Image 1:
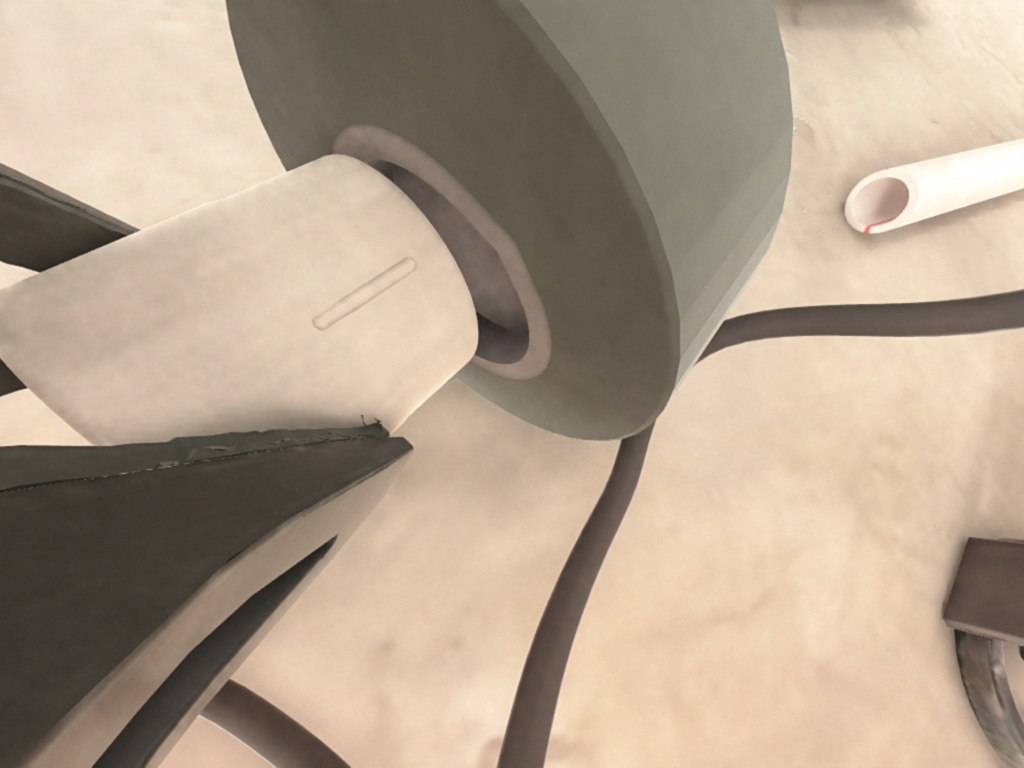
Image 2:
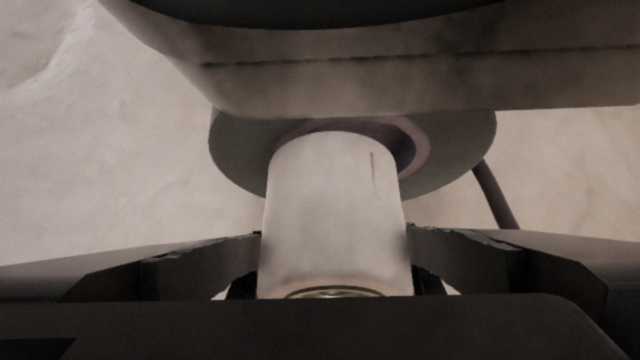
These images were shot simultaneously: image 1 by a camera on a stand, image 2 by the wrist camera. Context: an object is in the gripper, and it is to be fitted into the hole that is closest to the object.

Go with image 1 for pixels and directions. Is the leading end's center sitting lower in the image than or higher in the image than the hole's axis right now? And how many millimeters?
higher, 5 mm
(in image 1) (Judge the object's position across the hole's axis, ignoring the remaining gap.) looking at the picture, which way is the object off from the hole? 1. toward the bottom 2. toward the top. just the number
2
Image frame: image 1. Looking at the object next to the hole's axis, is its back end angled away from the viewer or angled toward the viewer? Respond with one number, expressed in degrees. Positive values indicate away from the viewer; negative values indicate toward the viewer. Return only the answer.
-5.5
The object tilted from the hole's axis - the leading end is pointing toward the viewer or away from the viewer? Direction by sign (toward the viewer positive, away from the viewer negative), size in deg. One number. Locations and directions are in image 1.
-5.5
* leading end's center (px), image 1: [398, 275]
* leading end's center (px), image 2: [331, 170]
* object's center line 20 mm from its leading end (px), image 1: [305, 337]
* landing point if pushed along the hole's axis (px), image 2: [331, 159]
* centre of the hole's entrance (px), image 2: [350, 158]
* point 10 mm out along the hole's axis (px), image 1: [400, 314]
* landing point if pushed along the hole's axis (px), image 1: [414, 262]
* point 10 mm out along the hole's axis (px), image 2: [351, 185]
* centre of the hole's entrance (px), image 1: [438, 280]
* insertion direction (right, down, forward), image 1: [0.63, -0.70, 0.34]
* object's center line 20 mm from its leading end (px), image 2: [333, 224]
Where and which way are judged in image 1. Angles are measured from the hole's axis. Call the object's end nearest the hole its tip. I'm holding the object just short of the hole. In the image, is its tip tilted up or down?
Down
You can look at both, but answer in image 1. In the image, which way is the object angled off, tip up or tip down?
Tip down
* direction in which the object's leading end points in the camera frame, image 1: [0.62, -0.64, 0.45]
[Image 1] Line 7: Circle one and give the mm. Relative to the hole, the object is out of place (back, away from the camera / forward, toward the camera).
Back, away from the camera, 3 mm
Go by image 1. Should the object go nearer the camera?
Yes
